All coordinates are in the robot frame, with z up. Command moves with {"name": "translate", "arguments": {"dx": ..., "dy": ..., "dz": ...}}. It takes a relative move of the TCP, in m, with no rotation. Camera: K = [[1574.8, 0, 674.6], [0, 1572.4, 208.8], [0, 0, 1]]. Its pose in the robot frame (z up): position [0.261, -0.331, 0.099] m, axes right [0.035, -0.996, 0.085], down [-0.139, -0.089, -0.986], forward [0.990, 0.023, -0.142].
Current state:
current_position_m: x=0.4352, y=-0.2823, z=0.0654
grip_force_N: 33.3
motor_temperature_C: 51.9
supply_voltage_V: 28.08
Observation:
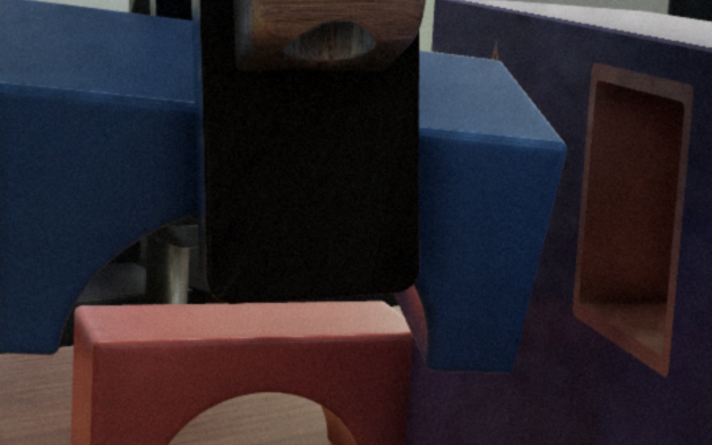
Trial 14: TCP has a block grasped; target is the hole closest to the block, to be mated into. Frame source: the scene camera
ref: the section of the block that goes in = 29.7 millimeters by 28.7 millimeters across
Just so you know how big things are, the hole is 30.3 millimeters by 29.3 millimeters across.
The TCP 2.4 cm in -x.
{"name": "translate", "arguments": {"dx": -0.0240, "dy": 0.0000, "dz": 0.0000}}
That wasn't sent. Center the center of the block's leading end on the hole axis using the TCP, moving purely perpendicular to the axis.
{"name": "translate", "arguments": {"dx": 0.0001, "dy": 0.0000, "dz": 0.0006}}
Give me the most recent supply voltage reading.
28.08 V
